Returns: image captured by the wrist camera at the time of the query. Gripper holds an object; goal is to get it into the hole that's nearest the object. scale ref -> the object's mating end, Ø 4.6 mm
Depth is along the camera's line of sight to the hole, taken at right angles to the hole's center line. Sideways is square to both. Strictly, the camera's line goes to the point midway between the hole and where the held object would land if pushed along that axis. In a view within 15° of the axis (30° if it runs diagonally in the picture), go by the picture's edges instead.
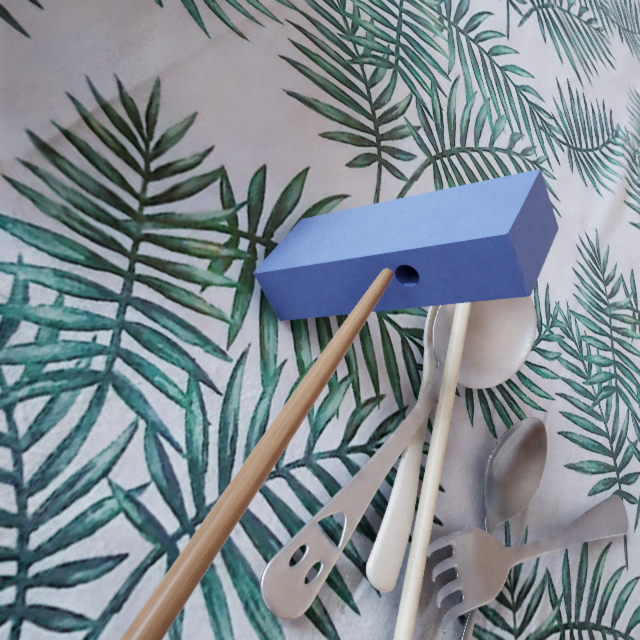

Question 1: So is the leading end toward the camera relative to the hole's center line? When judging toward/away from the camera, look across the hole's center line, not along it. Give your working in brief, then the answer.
Leading end at [388, 272], hole at [407, 275]
Gap along the axis ≈ 3.9 mm
Pushed straight in, it lands at [393, 264]
Its miss has a component of 1.7 px toward the camera
Scale that way ≈ 2.66 px/mm
Offset = 1.7 / 2.66 = 0.6 mm
=> Yes
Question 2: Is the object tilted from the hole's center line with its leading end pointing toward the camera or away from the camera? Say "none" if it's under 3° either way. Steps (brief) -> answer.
If it were straight, the object would be seen about 42° from end-on
It's seen about 38° from end-on
Its rear end leans 42 - 38 = 4° toward the camera, so its leading end points away from the camera
=> Away
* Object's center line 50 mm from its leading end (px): [313, 383]
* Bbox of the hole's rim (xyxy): [394, 264, 419, 286]
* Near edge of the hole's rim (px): [412, 267]
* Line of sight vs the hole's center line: 42°
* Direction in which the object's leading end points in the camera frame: [0.41, -0.56, 0.72]
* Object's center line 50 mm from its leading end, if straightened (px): [307, 392]
